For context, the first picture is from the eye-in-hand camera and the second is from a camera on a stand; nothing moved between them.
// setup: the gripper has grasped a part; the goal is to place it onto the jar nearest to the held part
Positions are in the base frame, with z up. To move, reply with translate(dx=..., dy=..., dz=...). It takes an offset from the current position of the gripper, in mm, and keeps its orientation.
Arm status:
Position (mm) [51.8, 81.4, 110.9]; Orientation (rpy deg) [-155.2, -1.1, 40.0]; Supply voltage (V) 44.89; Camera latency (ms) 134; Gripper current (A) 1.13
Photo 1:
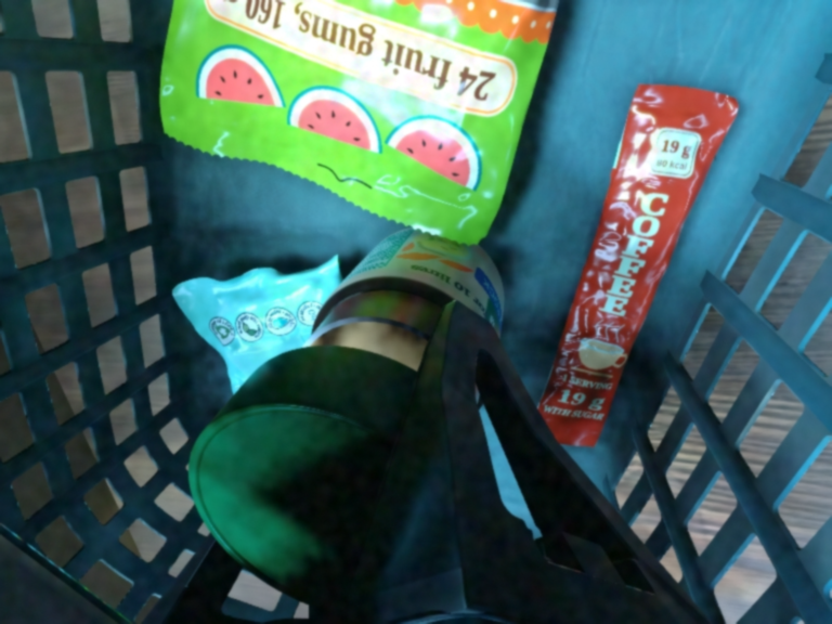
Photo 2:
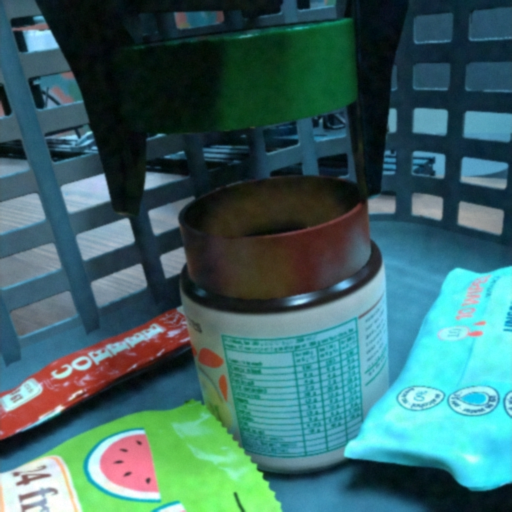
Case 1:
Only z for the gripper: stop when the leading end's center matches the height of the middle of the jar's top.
translate(dx=0.0, dy=0.0, dz=-30.1)
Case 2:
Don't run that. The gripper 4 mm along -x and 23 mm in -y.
translate(dx=-4.0, dy=-23.0, dz=0.0)
